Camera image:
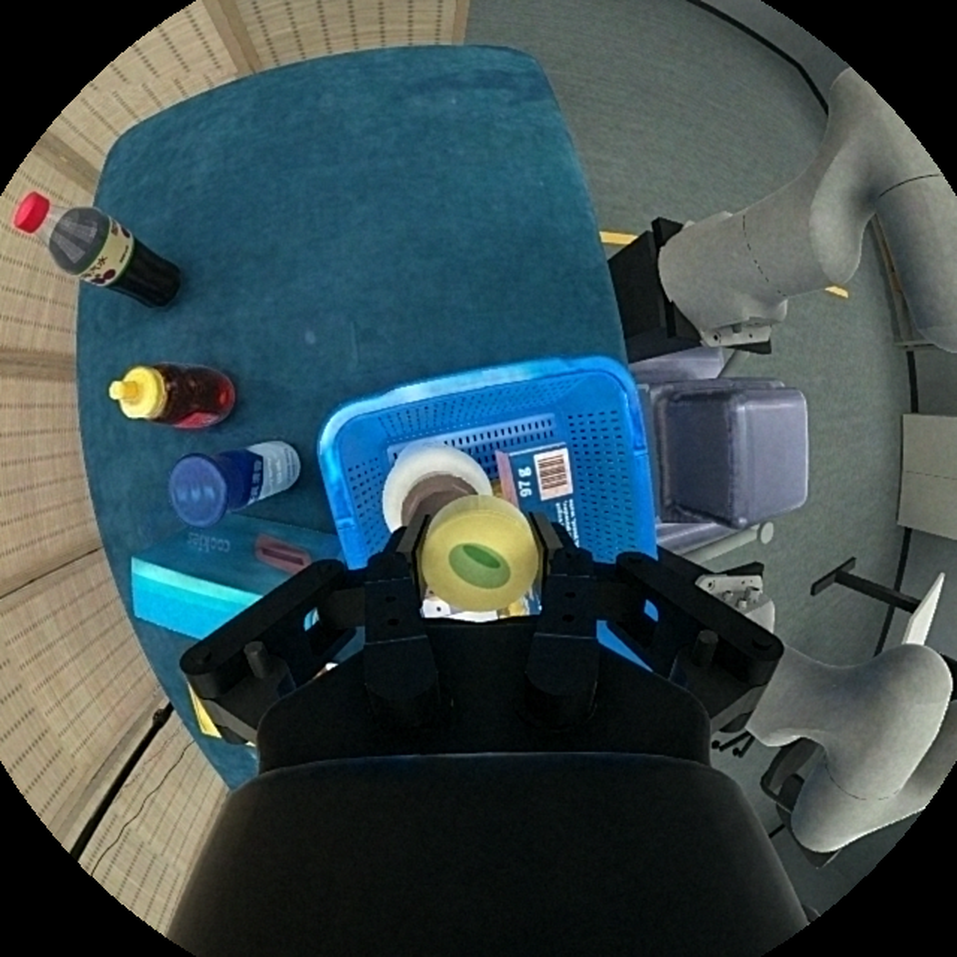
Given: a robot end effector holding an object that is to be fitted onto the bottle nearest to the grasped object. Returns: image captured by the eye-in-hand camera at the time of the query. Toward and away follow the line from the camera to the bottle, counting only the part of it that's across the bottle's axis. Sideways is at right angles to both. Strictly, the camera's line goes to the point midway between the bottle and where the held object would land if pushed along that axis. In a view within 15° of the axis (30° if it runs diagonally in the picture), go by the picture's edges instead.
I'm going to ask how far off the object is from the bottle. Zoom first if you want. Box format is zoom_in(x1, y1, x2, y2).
zoom_in(330, 450, 540, 660)
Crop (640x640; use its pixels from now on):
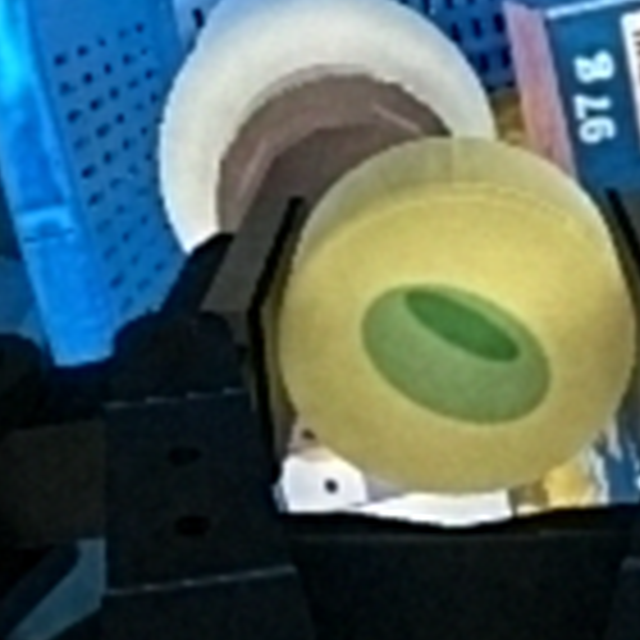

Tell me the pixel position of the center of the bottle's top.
[353, 227]

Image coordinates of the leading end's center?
[455, 285]

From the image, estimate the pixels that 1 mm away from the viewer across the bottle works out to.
6.5

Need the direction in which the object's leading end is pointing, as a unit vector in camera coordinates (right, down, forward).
[-0.01, -0.28, 0.96]

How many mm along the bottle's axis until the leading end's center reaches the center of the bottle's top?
Unclear at this size: roughly 20 to 39 mm. A closer look would settle it.

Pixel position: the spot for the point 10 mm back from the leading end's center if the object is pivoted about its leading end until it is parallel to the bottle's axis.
[470, 310]

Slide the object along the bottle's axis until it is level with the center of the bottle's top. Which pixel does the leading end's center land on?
[418, 223]

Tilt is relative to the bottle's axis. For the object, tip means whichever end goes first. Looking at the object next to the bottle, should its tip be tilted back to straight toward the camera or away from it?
Its tip should be tilted back away from the camera.

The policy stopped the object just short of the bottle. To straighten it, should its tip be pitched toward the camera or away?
Its tip should be pitched away from the camera.

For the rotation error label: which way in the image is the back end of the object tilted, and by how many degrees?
Left, 12°

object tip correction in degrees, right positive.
-12

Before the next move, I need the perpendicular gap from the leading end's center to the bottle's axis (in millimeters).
9.8

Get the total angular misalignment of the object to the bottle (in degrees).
13
